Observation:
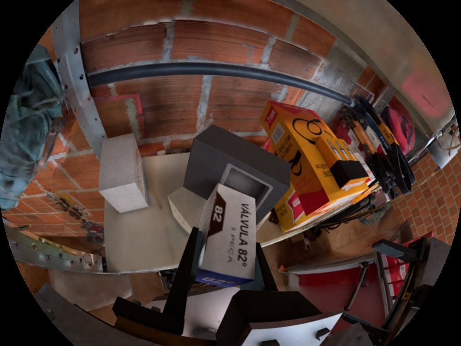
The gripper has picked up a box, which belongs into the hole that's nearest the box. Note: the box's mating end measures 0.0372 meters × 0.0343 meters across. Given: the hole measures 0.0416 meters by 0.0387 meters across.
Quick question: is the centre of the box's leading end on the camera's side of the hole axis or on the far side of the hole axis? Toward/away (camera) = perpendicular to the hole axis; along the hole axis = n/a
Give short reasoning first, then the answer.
Leading end at [229, 202], hole at [242, 191]
Gap along the axis ≈ 16.0 mm
Pushed straight in, it lands at [234, 191]
Its miss has a component of 3.3 px away from the camera
Scale that way ≈ 0.76 px/mm
Offset = 3.3 / 0.76 = 4.3 mm
So: far side

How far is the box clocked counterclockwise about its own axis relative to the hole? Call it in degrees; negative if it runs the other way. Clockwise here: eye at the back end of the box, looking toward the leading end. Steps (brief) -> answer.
Across its leading end, its midline runs from [210, 194] to [246, 209]
Matched to the hole, that would run from [209, 196] to [248, 207]
So it's rolled about 7° clockwise
So: -7

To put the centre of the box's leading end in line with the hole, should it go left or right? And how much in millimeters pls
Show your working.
Leading end at [229, 202], hole at [242, 191]
Gap along the axis ≈ 16.0 mm
Pushed straight in, it lands at [234, 191]
Its miss has a component of 7.4 px left
Scale that way ≈ 1.04 px/mm
Offset = 7.4 / 1.04 = 7.1 mm
So: right, 7.1 mm
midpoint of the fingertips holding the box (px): [221, 250]
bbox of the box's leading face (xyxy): [203, 182, 257, 218]
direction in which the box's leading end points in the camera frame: [0.08, -0.63, 0.78]
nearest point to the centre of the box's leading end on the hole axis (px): [237, 202]
